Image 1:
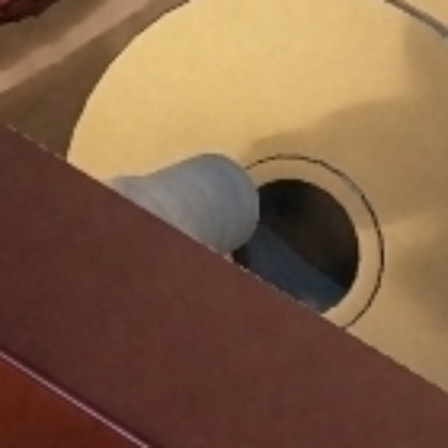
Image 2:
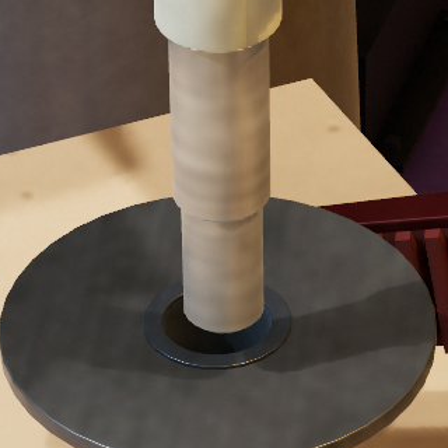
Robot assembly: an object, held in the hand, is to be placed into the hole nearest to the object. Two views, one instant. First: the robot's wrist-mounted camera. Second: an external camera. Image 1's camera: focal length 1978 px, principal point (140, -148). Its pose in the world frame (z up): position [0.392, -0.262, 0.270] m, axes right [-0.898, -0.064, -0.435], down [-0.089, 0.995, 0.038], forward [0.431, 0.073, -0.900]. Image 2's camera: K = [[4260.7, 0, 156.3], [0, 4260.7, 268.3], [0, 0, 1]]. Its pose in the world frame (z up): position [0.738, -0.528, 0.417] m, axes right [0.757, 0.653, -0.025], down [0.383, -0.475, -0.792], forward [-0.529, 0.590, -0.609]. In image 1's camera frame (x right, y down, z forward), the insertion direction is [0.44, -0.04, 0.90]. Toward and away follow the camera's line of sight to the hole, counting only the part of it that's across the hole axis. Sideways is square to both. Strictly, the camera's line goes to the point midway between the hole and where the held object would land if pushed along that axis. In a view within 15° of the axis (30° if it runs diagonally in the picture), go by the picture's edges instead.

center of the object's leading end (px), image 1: (217, 201)
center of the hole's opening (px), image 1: (293, 248)
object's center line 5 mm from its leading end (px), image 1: (196, 210)
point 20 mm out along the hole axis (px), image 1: (215, 295)
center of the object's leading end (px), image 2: (223, 313)
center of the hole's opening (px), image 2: (217, 319)
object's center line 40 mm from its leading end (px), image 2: (218, 49)
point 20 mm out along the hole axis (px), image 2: (214, 192)
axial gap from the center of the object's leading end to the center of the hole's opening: 7.2 mm
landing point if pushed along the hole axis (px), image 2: (224, 358)
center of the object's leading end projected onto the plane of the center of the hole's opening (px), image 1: (245, 187)
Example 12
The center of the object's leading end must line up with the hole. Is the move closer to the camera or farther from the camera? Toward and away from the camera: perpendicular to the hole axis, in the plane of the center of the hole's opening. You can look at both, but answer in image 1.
closer
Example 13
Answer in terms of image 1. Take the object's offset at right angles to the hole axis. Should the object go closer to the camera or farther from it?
Closer
